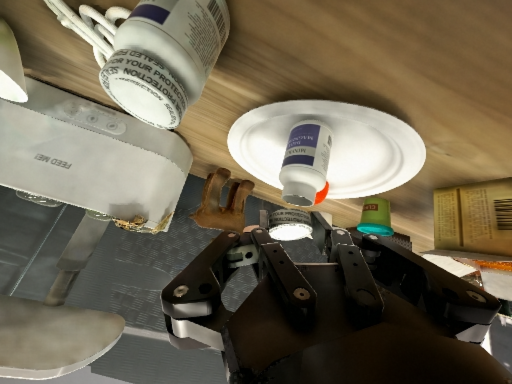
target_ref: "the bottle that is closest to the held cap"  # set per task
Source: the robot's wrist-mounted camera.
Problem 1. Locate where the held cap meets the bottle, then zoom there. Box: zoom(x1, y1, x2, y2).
zoom(230, 150, 330, 250)
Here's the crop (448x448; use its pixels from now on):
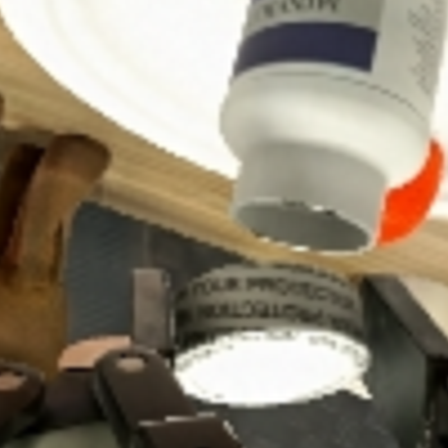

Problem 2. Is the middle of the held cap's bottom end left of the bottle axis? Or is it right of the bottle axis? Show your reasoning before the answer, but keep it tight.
Leading end at [260, 303], bottle at [301, 228]
Gap along the axis ≈ 18.7 mm
Pushed straight on, it lands at [278, 219]
Its miss has a component of 23.6 px left
Scale that way ≈ 4.74 px/mm
Offset = 23.6 / 4.74 = 5.0 mm
=> left

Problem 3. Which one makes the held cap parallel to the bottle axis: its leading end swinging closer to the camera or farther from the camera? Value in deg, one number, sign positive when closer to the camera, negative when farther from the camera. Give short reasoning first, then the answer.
If it were straight, the held cap would be seen about 78° from end-on
It's seen about 64° from end-on
Its back end leans 78 - 64 = 14° closer to the camera, so its leading end points farther from the camera
=> 14

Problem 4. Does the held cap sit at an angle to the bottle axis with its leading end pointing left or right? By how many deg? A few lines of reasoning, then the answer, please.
Leading end at [260, 303]
10 mm back along its center line: [265, 348]
If it were straight, that would be at [249, 350]
The difference has a component of 15.0 px right
At about 5.04 px/mm, that's 15.0 / 5.04 = 3.0 mm
Its back end leans asin(3.0 / 10) = 17° that way, so its leading end points left
=> left, 17°

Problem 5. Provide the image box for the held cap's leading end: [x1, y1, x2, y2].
[167, 257, 356, 341]

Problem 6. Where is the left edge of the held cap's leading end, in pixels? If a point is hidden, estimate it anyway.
[166, 306]

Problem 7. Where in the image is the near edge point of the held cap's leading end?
[261, 257]

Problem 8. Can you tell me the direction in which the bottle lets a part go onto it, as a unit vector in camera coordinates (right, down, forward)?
[0.27, -0.92, 0.30]

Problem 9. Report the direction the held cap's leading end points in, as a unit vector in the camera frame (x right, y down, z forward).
[-0.01, -0.83, 0.56]

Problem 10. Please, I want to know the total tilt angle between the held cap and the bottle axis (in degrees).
22°
